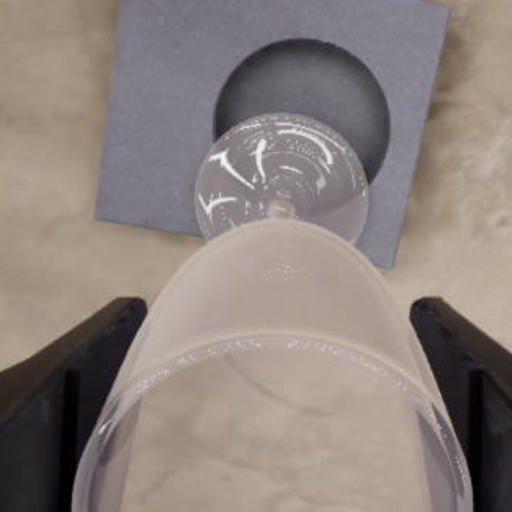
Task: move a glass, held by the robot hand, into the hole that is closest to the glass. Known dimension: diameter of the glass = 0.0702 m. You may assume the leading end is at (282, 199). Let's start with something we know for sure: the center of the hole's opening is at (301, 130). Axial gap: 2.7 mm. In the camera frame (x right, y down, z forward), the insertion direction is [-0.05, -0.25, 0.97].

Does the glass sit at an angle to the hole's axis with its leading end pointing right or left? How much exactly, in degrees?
2° right
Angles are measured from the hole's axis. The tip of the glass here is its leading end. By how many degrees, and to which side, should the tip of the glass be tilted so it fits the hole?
2° to the left
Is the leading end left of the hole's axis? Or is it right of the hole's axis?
Left
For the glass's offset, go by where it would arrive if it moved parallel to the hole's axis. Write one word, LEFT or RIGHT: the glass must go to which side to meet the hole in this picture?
RIGHT
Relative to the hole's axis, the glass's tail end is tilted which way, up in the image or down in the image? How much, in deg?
0°
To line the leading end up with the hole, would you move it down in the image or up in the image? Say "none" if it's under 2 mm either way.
Up
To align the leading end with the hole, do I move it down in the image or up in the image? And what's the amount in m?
0.0278 m up
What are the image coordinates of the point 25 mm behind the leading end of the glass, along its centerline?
(281, 213)
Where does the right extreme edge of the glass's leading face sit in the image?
(367, 199)
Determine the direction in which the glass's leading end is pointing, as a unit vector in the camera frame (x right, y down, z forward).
[-0.02, -0.24, 0.97]
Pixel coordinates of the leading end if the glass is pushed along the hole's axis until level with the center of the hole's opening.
(281, 198)
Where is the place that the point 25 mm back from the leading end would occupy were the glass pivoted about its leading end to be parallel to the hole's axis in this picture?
(283, 213)
